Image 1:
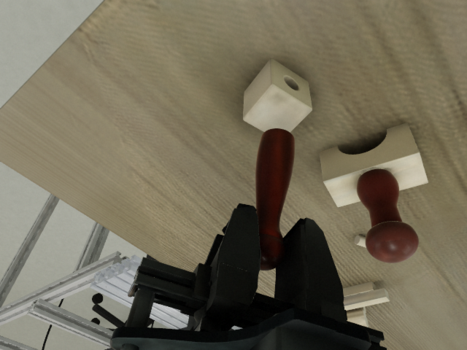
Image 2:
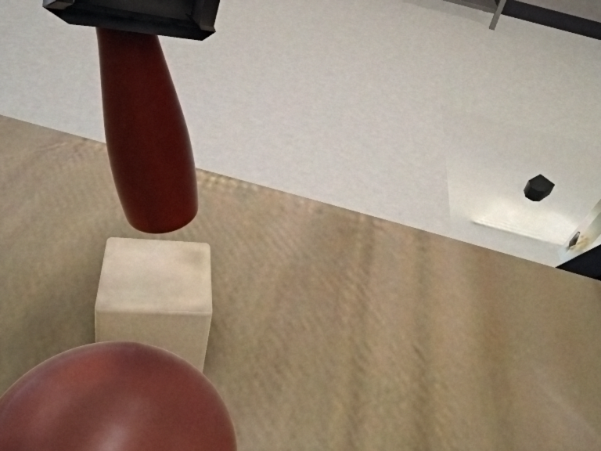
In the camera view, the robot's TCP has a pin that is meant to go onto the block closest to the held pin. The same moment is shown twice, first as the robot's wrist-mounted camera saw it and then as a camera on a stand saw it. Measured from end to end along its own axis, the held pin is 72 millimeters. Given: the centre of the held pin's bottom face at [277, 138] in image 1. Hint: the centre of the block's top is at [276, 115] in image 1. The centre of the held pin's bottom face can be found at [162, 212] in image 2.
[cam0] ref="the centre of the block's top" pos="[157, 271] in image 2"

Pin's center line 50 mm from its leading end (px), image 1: [267, 222]
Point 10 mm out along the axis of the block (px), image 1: [277, 126]
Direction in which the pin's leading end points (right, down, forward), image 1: [0.16, -0.82, 0.54]
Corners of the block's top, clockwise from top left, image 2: [107, 234], [210, 241], [213, 311], [93, 307]
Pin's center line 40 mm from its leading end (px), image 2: [132, 60]
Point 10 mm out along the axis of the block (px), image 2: [159, 243]
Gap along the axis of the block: 20 mm
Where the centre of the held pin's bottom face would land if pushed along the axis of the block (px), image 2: [158, 272]
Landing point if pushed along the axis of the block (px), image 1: [277, 115]
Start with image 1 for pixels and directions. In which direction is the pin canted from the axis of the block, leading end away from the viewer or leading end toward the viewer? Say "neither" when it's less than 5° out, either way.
Toward
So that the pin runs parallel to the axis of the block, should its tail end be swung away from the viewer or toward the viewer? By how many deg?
Toward, 11°
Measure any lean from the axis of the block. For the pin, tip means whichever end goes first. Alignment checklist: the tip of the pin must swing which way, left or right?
left
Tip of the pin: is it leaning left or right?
Right.
